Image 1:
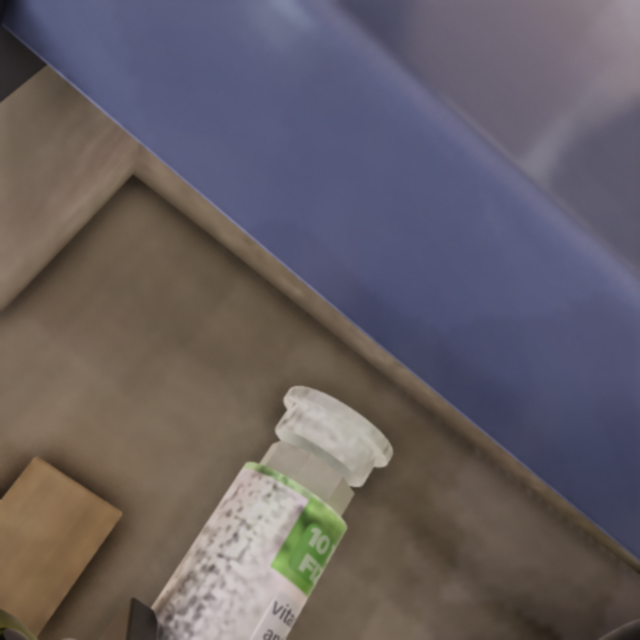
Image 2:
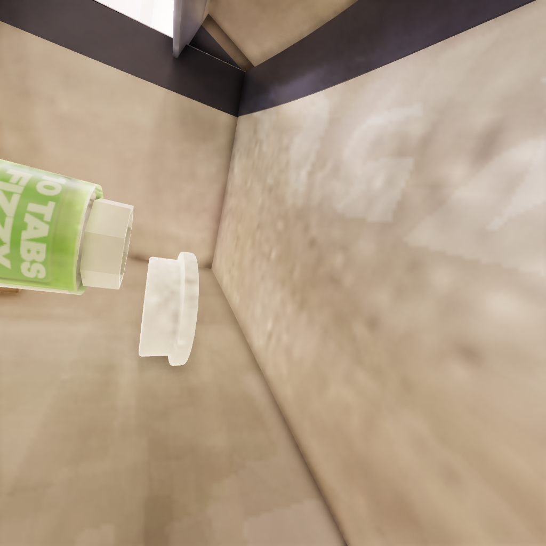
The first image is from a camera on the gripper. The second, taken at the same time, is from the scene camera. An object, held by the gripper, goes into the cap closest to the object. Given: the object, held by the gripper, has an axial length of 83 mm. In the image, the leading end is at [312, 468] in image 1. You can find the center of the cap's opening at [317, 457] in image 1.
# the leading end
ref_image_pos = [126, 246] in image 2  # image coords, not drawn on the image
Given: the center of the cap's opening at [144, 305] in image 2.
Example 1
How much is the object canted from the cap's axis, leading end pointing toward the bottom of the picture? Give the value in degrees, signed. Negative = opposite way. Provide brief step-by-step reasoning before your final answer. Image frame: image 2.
Leading end at [126, 246]
20 mm back along its center line: [34, 231]
If it were straight, that would be at [34, 235]
The difference has a component of 4.3 px toward the top of the picture
At about 4.04 px/mm, that's 4.3 / 4.04 = 1.1 mm
Its rear end leans asin(1.1 / 20) = 3° that way, so its leading end points toward the bottom of the picture
=> 3
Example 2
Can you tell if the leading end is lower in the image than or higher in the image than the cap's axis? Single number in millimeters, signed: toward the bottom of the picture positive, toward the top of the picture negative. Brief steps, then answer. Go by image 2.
Leading end at [126, 246], cap at [144, 305]
Gap along the axis ≈ 6.1 mm
Pushed straight in, it lands at [150, 249]
Its miss has a component of 55.8 px toward the top of the picture
Scale that way ≈ 3.43 px/mm
Offset = 55.8 / 3.43 = 16.3 mm
=> -16.3
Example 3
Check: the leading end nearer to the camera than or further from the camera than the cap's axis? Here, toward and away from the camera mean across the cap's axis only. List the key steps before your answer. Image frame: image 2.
Image 2: leading end at [126, 246], cap at [144, 305]
Image 1: leading end at [312, 468], cap at [317, 457]
Let g be the gap along the axis, d the offset away from image 2's camera, and s the offset downward in image 2
s ≈ -16.3 mm
In image 2 it looks 6.1 mm out along the axis: 1.0 g + 0.01 d = 6.1
In image 1 it looks 0.3 mm across the axis (right is positive): -0.99 d + 0.11 s = 0.3
Solving: g = 6.1 mm, d = -2.1 mm
=> nearer
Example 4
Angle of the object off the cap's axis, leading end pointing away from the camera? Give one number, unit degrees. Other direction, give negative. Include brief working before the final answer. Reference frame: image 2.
Leading end at [126, 246]
20 mm back along its center line: [34, 231]
If it were straight, that would be at [34, 235]
The difference has a component of 0.5 px nearer to the camera
At about 1.64 px/mm, that's 0.5 / 1.64 = 0.3 mm
Its rear end leans asin(0.3 / 20) = 1° that way, so its leading end points further from the camera
=> 1
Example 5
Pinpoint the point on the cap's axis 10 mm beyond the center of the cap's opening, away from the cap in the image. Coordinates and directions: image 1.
[298, 488]
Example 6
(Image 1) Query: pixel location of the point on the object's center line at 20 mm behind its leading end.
[268, 539]
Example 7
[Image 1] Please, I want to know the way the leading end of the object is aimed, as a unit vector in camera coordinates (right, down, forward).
[0.52, -0.75, 0.41]
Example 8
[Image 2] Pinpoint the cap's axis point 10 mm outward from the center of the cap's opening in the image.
[104, 303]
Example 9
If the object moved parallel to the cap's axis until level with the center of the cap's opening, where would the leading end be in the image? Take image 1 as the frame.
[325, 447]
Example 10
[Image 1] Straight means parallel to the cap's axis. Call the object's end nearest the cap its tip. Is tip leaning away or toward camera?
away
